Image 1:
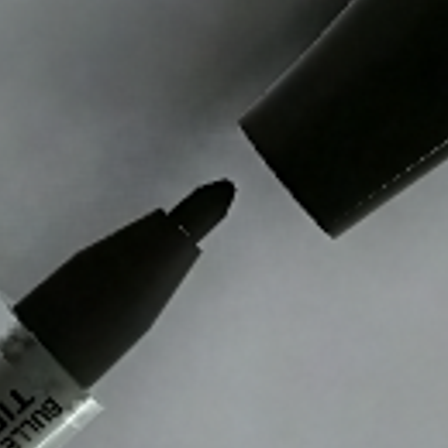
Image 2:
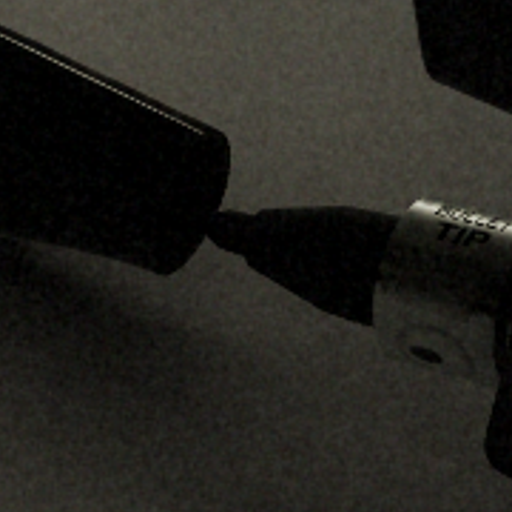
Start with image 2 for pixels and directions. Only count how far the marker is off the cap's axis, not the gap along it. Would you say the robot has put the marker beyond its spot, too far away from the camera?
No
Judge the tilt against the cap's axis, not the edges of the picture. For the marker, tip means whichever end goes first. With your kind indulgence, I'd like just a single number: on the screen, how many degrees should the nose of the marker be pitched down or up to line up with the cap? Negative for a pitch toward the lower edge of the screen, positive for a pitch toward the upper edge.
+8°
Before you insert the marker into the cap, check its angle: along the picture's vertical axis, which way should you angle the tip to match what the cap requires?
Up
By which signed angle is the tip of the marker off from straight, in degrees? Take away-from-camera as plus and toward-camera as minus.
+9°
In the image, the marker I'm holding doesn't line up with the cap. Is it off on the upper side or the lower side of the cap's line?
lower
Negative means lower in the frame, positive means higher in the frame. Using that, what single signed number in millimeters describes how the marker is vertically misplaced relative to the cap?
-1.3 mm
